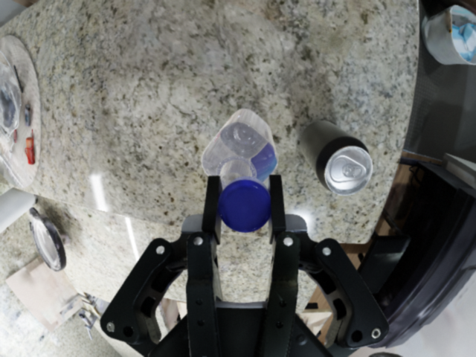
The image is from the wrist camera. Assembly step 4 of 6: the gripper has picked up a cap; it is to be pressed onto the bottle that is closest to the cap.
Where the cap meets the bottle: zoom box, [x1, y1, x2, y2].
[200, 160, 300, 260]
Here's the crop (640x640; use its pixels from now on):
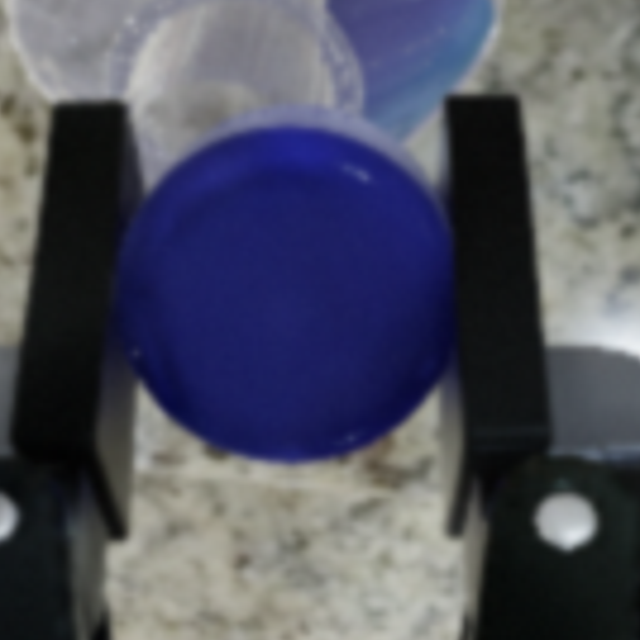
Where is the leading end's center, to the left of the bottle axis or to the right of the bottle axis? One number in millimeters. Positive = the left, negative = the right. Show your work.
Leading end at [295, 257], bottle at [214, 168]
Gap along the axis ≈ 18.4 mm
Pushed straight on, it lands at [303, 174]
Its miss has a component of 88.7 px to the right
Scale that way ≈ 8.91 px/mm
Offset = 88.7 / 8.91 = 10.0 mm
=> -10.0
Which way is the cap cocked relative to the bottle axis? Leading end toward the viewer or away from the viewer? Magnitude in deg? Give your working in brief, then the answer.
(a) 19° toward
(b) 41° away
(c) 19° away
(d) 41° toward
Leading end at [295, 257]
20 mm back along its center line: [287, 301]
If it were straight, that would be at [283, 371]
The difference has a component of 62.5 px toward the viewer
At about 9.42 px/mm, that's 62.5 / 9.42 = 6.6 mm
Its back end leans asin(6.6 / 20) = 19° that way, so its leading end points away from the viewer
=> c
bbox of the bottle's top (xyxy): [103, 64, 327, 264]
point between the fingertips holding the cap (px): [294, 156]
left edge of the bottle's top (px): [103, 150]
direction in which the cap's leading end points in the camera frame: [0.07, -0.09, 0.99]
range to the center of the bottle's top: 15.7 cm
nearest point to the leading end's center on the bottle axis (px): [196, 250]
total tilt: 19°
